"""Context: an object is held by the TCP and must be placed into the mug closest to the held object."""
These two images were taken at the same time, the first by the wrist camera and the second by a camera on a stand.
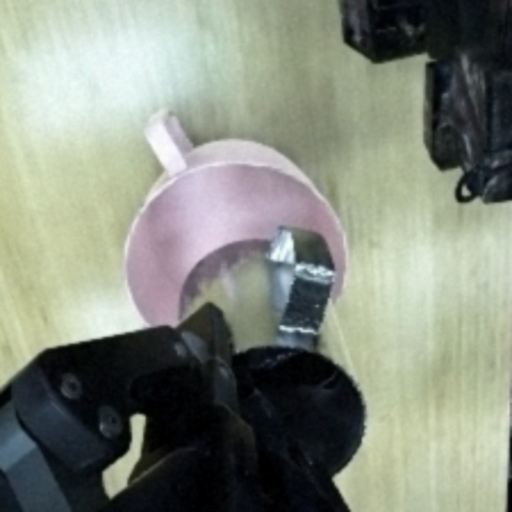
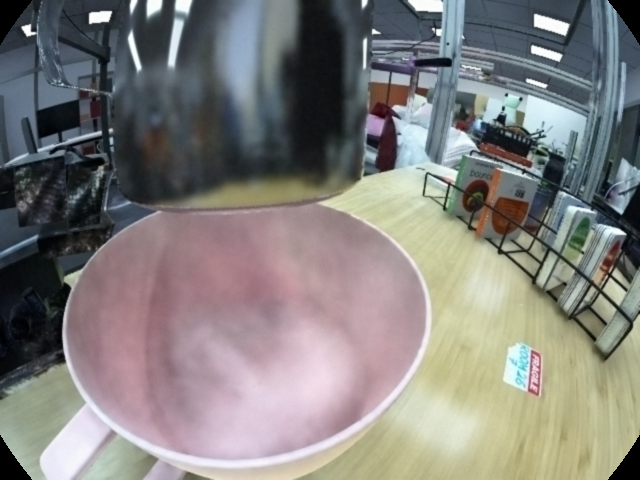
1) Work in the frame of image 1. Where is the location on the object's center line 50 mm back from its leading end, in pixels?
(262, 366)
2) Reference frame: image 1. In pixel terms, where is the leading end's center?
(253, 306)
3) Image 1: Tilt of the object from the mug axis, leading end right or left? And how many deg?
0°
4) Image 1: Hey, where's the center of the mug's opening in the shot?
(235, 270)
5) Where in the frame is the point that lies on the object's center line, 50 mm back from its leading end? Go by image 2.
(247, 10)
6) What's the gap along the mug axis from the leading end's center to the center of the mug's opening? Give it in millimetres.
29.2 mm
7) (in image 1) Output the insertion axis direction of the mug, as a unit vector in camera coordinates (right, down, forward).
[-0.01, -0.35, 0.94]
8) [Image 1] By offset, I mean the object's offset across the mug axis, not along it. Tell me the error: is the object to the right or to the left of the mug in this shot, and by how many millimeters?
To the right, 7.0 millimeters
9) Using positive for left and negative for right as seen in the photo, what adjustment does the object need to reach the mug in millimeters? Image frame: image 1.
+7.0 mm
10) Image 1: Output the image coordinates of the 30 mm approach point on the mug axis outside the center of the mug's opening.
(238, 297)
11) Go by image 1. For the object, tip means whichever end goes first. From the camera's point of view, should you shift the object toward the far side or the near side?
The near side
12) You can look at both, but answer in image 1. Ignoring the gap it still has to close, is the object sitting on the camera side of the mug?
No
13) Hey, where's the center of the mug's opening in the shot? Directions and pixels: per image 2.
(238, 262)
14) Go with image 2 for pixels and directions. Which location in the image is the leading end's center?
(240, 167)
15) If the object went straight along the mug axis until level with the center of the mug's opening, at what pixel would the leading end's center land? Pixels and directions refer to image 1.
(249, 279)
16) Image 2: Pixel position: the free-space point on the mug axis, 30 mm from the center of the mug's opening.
(232, 172)
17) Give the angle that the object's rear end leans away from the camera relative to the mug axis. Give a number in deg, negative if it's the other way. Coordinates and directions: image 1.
0
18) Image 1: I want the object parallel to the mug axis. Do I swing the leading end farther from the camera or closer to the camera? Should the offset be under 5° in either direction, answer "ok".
ok
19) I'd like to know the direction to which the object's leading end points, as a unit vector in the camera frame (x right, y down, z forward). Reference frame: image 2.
[-0.08, 0.86, 0.50]
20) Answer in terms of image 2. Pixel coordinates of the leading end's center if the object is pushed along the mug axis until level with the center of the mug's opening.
(243, 246)
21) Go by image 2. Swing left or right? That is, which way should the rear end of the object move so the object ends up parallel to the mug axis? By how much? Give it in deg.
0°
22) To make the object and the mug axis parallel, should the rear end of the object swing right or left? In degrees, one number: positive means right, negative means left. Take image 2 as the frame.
0
